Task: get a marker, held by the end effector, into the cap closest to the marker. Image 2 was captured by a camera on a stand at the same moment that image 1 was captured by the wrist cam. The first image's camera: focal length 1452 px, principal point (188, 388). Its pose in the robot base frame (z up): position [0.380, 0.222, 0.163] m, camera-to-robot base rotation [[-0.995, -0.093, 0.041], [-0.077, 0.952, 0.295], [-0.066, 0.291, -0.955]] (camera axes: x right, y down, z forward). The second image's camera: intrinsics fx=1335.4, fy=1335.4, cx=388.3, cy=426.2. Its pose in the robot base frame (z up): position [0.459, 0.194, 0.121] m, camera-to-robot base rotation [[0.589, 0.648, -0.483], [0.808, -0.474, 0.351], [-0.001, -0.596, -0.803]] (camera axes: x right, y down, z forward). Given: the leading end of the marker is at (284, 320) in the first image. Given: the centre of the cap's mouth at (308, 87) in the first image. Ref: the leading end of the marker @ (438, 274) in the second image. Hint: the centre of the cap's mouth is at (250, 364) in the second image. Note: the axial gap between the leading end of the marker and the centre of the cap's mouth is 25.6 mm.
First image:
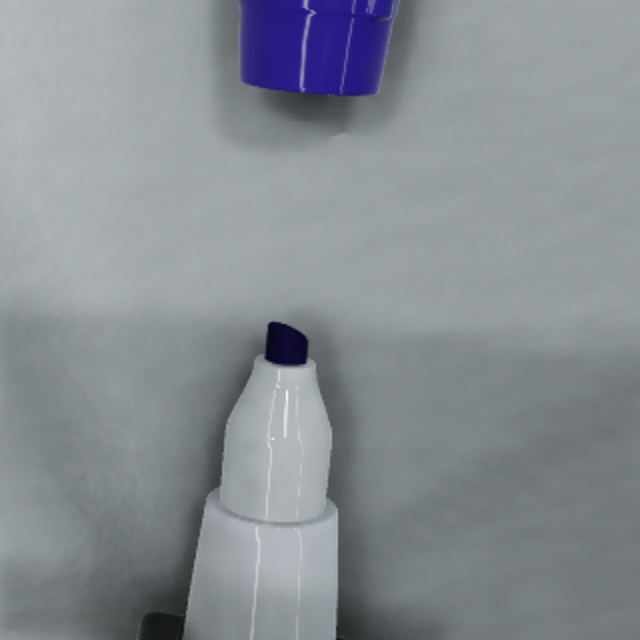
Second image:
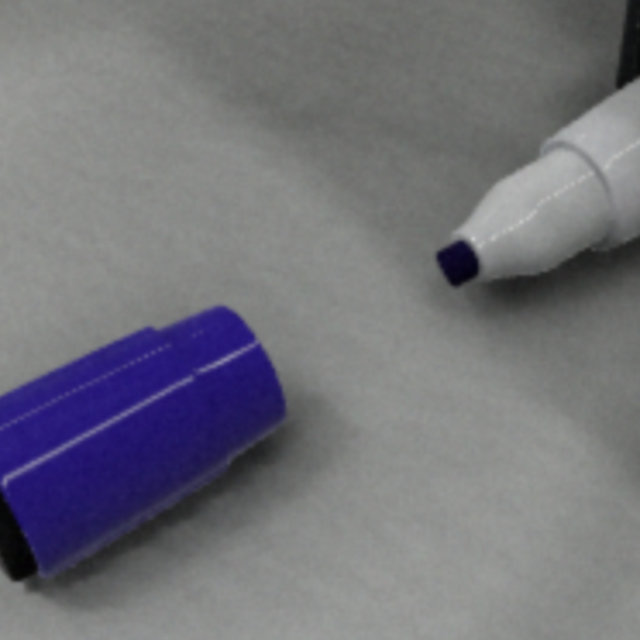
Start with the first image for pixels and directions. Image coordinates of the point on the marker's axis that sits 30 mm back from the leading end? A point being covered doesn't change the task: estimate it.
(260, 572)
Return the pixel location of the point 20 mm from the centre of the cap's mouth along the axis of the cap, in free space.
(290, 275)
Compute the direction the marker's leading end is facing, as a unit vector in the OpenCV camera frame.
[0.07, -0.96, -0.27]
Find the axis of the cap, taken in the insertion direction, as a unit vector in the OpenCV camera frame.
[0.08, -0.95, -0.29]
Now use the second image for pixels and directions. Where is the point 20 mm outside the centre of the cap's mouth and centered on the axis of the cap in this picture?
(399, 283)
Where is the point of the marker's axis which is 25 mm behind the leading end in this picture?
(601, 181)
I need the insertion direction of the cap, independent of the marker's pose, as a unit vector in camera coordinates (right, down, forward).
[-0.81, 0.47, -0.35]
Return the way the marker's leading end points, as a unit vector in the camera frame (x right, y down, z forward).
[-0.80, 0.49, -0.34]
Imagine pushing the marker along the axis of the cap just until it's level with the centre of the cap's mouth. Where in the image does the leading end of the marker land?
(252, 376)
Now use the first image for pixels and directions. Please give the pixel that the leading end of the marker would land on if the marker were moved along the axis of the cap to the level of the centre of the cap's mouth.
(307, 85)
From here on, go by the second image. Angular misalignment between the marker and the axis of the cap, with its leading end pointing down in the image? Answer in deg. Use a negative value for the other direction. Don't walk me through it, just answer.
1
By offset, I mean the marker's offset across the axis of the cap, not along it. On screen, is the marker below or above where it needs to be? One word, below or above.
below
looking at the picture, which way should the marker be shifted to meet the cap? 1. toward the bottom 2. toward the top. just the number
2
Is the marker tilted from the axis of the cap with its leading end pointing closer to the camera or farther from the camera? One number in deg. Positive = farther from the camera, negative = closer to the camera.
1
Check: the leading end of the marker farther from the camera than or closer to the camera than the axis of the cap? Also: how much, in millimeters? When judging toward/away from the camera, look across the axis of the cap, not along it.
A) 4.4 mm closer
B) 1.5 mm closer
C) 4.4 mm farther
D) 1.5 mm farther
D
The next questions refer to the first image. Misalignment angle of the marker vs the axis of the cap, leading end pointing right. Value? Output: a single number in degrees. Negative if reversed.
0
